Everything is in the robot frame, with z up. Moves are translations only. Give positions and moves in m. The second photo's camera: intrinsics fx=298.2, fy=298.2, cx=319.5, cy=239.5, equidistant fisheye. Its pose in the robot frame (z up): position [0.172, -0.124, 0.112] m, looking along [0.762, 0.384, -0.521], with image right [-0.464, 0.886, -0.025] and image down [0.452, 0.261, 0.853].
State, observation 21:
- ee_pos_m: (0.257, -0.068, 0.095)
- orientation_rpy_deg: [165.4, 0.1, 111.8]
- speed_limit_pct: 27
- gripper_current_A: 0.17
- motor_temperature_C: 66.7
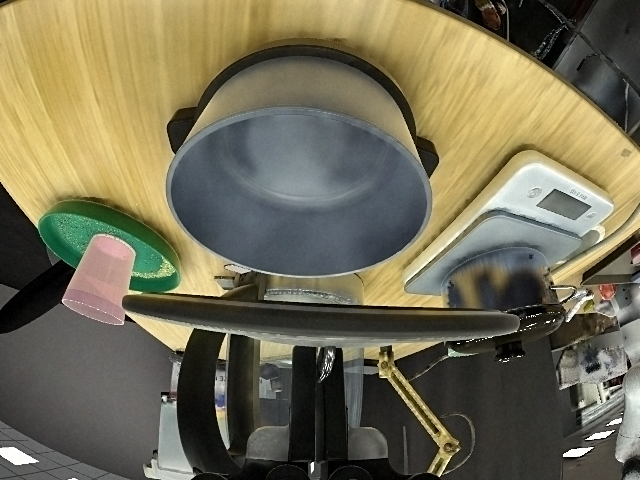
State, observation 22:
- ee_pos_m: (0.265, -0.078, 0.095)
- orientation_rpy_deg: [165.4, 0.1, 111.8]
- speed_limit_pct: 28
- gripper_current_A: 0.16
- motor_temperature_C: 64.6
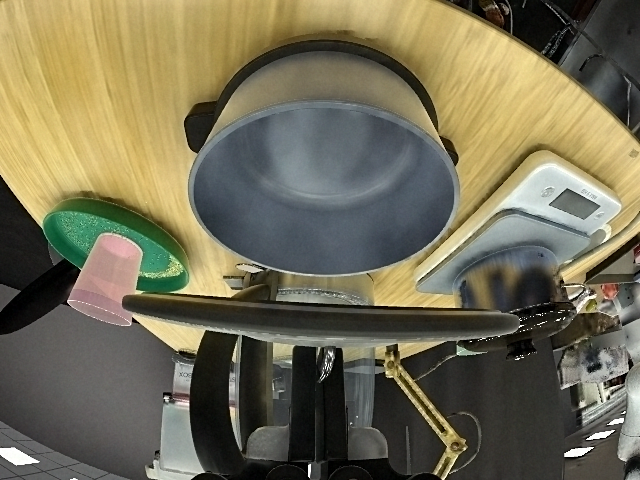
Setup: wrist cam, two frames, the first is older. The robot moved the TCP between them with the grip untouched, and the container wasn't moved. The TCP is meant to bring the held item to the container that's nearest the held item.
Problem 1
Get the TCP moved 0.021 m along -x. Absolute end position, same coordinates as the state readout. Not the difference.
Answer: (0.244, -0.078, 0.095)
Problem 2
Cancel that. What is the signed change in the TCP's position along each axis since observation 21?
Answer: (0.008, -0.010, 0.000)
